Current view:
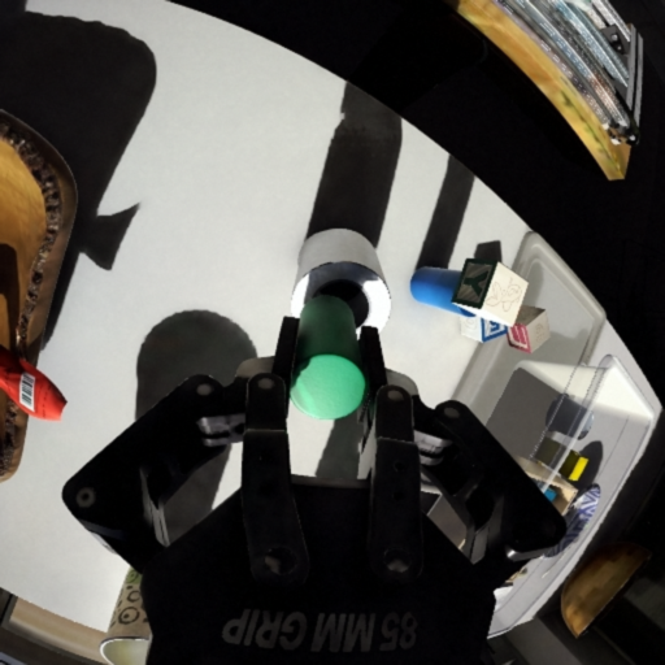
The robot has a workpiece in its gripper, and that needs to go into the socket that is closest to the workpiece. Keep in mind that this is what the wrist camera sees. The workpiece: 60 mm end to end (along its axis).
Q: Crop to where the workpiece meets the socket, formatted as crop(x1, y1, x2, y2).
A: crop(220, 230, 450, 460)
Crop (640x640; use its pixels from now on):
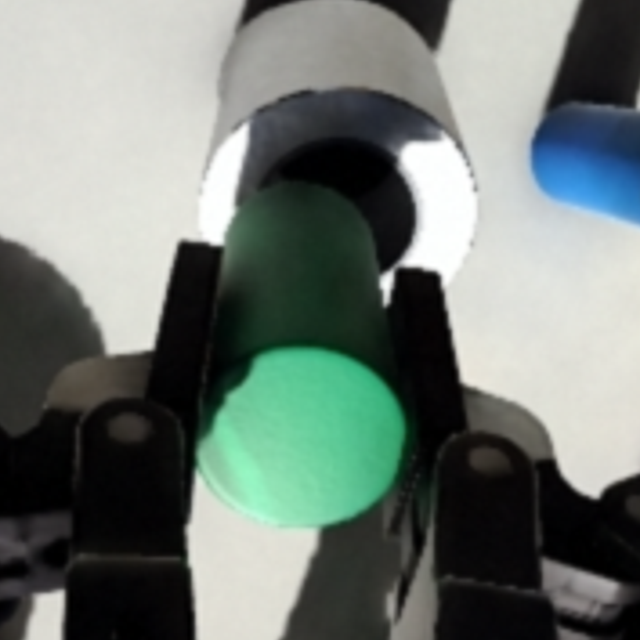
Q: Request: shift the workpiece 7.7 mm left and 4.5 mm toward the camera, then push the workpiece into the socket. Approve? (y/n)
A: No. That move goes the wrong way. Tilt the workpiece's rear end 9° away from the camera, pivoting on its leading end. Shift the workpiece 7.7 mm right and 4.5 mm toward the camera. Then push it straight in.
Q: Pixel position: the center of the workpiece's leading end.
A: (297,255)
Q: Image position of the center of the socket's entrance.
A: (338,219)
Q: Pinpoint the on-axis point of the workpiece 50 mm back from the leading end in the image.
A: (297,395)
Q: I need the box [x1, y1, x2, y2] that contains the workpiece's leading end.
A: [221, 181, 374, 325]
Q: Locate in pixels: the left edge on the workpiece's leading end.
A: (218,257)
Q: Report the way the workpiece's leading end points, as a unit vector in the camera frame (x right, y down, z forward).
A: [-0.02, -0.41, 0.91]
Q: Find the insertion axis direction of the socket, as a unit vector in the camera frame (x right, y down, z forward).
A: [0.00, -0.55, 0.84]
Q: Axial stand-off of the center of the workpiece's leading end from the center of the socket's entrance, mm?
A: 5.7 mm
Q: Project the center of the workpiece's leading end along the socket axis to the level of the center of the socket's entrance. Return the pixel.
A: (297,240)
